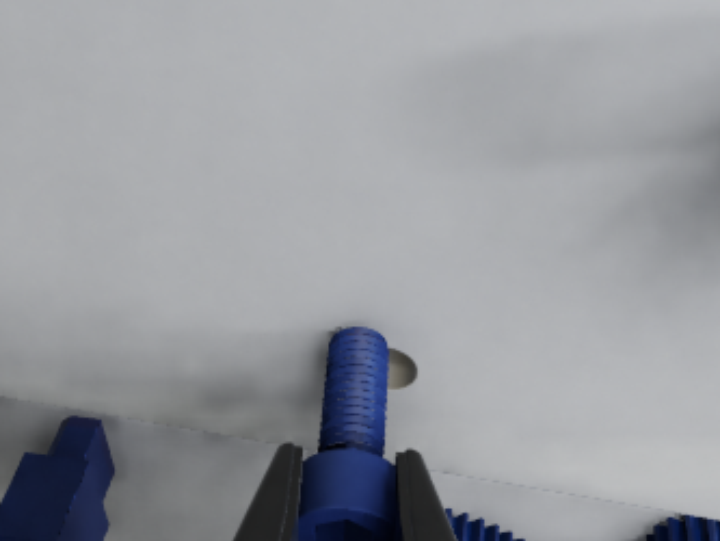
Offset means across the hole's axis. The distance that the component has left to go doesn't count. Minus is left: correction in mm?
4 mm
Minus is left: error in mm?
-4 mm
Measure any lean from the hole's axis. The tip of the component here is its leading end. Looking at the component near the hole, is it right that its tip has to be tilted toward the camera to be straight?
No
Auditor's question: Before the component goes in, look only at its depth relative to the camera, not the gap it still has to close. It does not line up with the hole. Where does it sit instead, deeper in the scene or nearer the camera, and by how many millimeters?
Nearer the camera, 5 mm
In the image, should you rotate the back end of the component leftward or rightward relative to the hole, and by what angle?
Leftward, 5°
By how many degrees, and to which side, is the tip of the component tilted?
5° to the left
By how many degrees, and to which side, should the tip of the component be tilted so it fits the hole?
5° to the right
